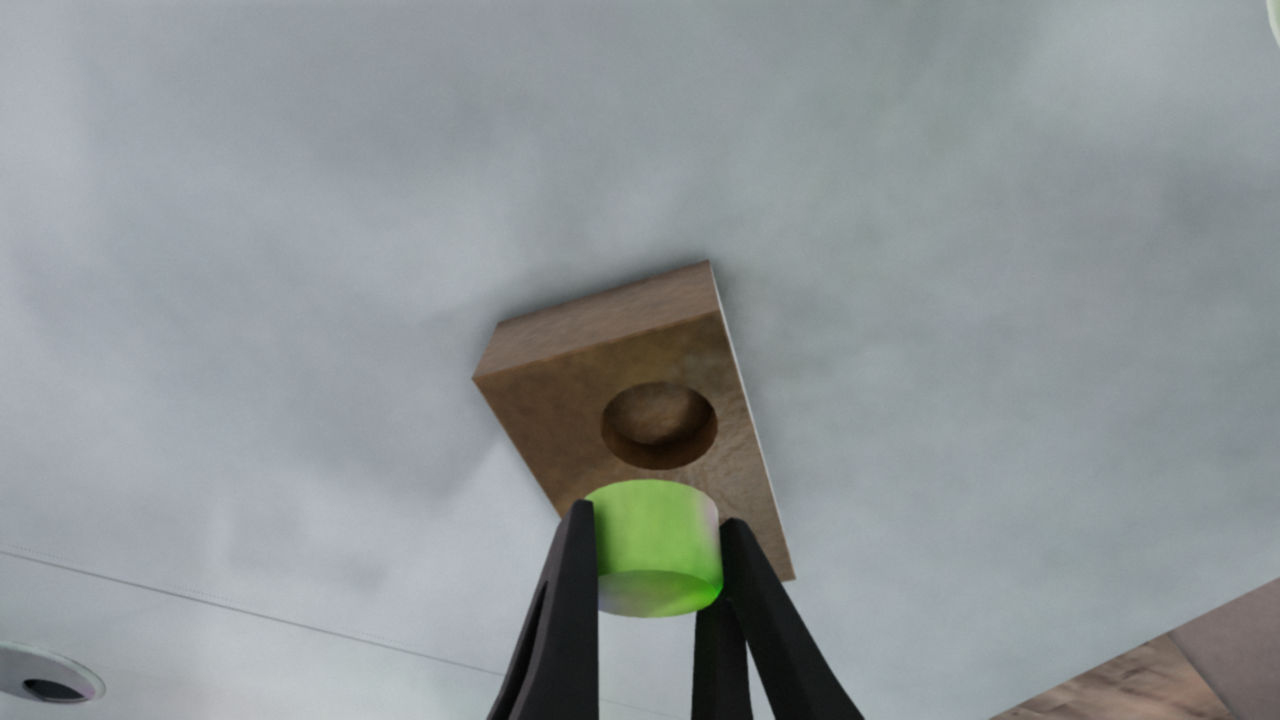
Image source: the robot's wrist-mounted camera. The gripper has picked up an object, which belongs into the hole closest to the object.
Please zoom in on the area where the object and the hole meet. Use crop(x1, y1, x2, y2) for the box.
crop(490, 310, 830, 650)
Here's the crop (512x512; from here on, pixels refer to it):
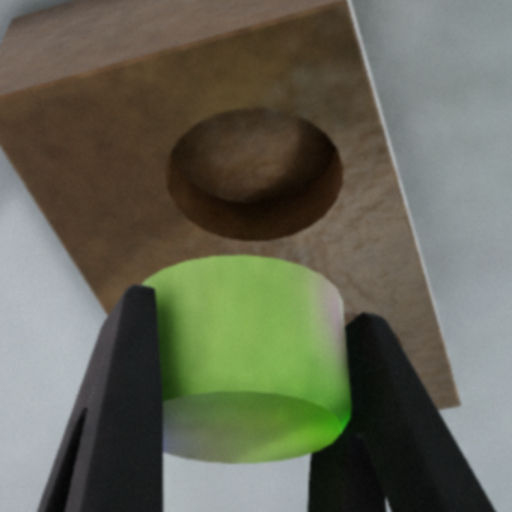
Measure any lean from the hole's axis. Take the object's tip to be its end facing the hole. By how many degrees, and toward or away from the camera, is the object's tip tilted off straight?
13 degrees, toward the camera.
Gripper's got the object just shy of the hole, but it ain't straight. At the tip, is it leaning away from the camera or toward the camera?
Toward
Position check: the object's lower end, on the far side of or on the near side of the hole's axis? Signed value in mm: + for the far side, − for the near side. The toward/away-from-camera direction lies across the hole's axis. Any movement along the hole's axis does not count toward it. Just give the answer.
-0.1
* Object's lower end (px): x=237, y=308
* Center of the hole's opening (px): x=254, y=178
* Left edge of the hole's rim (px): x=165, y=178
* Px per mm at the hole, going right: 5.7
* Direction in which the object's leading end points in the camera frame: [0.01, -0.73, 0.68]
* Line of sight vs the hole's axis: 42°
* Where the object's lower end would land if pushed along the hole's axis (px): x=238, y=178
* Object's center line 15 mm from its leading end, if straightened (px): x=236, y=402
